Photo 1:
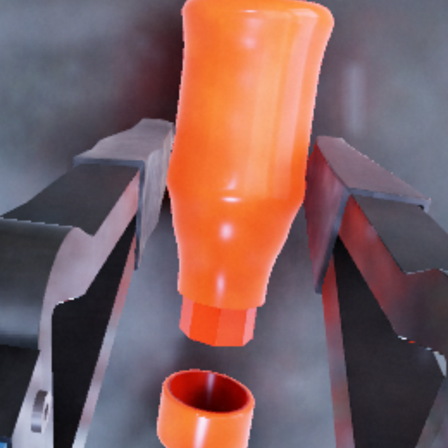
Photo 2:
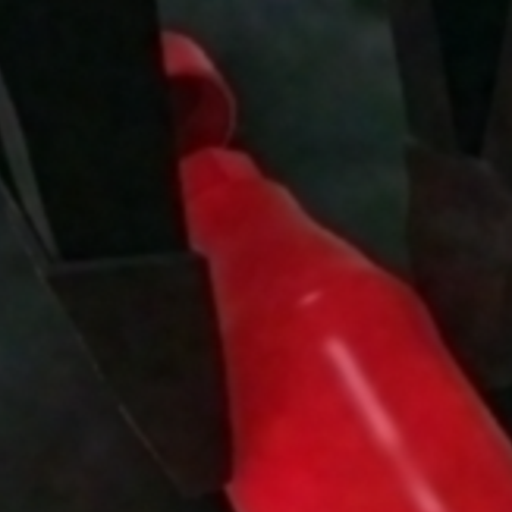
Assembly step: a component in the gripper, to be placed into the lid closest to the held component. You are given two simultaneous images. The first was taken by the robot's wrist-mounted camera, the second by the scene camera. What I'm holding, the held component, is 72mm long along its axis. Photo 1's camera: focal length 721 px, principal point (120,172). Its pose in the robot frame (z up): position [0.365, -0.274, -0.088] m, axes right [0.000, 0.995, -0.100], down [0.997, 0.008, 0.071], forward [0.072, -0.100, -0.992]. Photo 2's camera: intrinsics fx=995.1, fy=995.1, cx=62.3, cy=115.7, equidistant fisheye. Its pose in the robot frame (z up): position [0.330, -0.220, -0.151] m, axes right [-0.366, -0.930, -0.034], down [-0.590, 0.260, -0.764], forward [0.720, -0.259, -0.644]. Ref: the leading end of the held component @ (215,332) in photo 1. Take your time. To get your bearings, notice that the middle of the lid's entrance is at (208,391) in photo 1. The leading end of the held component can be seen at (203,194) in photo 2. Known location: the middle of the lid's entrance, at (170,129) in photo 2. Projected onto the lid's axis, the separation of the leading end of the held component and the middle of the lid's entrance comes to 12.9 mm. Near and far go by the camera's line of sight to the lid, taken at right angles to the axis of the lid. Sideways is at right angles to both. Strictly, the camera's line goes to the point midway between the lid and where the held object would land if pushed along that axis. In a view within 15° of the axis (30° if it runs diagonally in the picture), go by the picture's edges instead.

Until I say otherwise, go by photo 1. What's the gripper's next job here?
Move the component 2.1 mm toward the camera. Then push it straight in.
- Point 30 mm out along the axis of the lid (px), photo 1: (228,262)
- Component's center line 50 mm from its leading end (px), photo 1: (245,106)
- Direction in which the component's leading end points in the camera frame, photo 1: [-0.10, 0.98, 0.17]
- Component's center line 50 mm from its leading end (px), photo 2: (378,492)
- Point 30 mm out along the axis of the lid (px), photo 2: (251,263)
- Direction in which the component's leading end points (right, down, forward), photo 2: [-0.26, -0.54, 0.80]
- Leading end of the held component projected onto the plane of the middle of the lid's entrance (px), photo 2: (172,141)
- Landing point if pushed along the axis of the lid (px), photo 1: (207,386)
